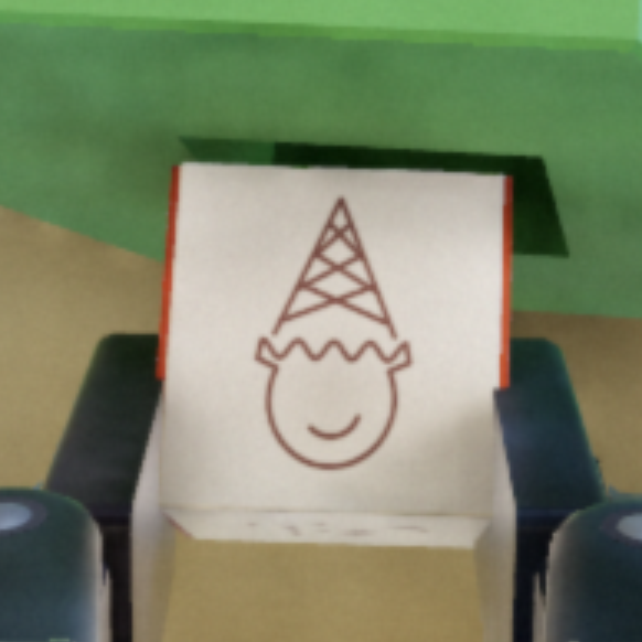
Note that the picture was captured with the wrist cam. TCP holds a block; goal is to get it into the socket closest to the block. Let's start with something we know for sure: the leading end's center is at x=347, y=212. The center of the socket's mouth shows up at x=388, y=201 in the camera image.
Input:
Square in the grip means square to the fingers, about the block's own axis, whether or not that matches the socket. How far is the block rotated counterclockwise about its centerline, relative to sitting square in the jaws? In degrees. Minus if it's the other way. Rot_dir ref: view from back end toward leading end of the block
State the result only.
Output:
+2

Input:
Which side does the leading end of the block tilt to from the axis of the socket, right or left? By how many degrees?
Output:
4° left

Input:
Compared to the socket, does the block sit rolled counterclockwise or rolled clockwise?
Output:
clockwise

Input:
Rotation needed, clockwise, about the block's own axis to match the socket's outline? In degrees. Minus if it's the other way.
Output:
-9
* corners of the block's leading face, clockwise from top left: x=171, y=160, x=513, y=172, x=495, y=255, x=207, y=245
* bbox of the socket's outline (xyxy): [176, 136, 569, 257]
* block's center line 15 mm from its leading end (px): x=340, y=380
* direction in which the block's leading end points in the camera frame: [0.03, -0.96, 0.28]
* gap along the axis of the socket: 1.4 mm
